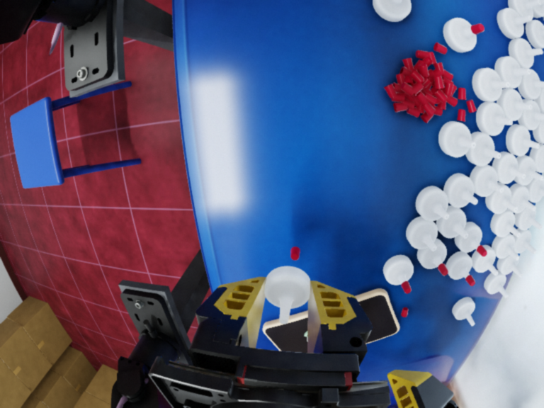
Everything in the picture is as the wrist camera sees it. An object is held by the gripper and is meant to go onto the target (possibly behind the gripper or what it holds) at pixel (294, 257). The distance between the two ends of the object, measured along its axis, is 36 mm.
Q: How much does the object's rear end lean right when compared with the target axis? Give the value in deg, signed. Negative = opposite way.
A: 0
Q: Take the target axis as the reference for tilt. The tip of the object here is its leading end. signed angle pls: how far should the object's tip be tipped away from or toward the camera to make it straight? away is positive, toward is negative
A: +4°
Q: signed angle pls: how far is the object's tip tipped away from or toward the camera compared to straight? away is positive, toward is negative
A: -4°
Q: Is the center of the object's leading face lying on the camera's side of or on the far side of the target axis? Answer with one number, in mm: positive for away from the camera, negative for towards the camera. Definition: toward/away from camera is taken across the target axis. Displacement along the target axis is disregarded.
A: -0.3
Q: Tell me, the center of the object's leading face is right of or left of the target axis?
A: left
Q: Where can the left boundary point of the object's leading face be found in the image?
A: (265, 280)
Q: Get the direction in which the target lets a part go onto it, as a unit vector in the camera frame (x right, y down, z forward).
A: [0.12, -0.37, 0.92]
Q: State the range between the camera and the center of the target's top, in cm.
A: 21.7 cm
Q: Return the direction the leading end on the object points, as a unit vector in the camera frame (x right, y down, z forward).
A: [0.12, -0.42, 0.90]
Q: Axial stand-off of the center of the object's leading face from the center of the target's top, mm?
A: 35.1 mm
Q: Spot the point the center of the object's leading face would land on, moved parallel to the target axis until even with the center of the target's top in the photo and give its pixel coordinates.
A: (291, 256)
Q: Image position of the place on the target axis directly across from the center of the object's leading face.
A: (292, 284)
